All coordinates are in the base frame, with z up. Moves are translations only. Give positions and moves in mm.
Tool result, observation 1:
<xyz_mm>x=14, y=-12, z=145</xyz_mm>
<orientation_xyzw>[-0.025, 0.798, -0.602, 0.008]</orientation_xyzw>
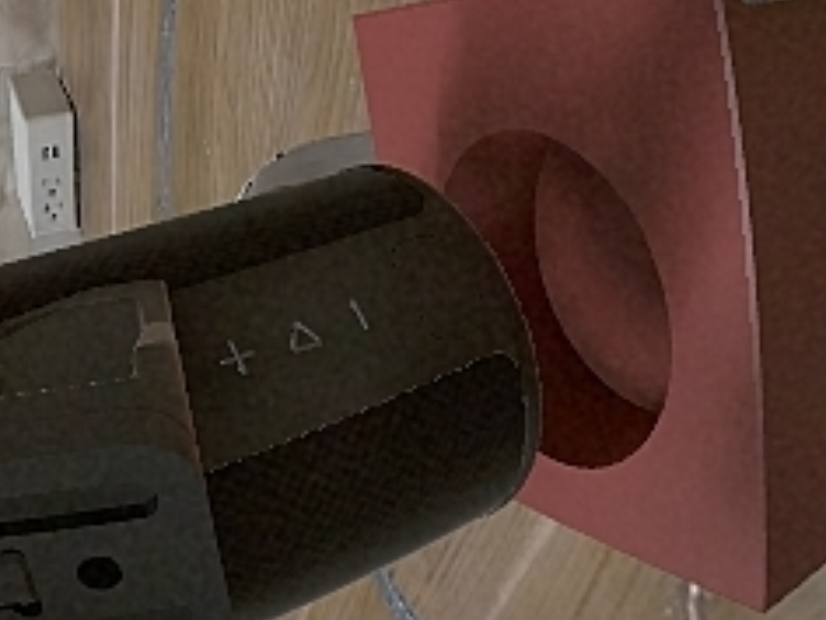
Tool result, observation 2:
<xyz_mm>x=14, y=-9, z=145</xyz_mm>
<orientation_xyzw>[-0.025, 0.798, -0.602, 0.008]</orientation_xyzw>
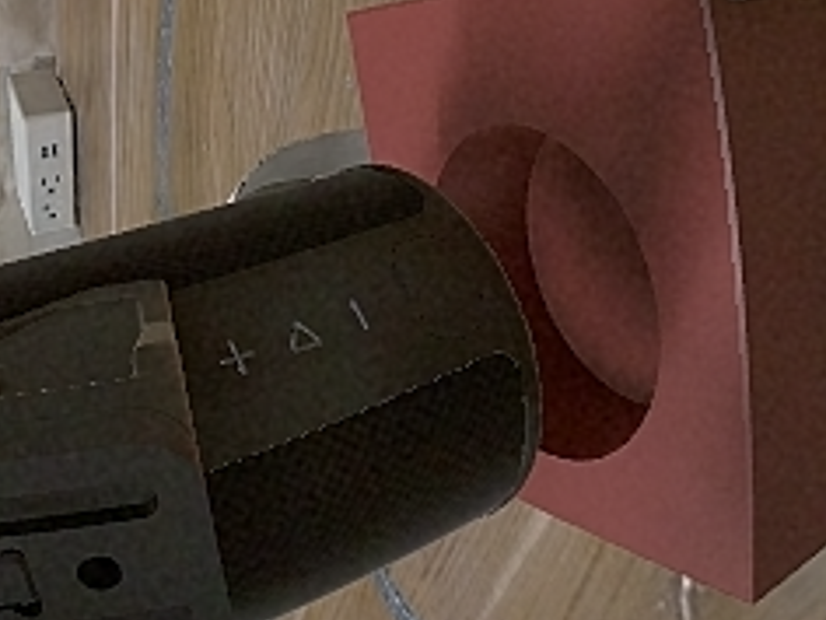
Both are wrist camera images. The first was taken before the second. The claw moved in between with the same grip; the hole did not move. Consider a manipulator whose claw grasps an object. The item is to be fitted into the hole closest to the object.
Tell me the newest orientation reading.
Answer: [-0.025, 0.798, -0.602, 0.008]

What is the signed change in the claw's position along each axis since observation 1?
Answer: x=0, y=3, z=0
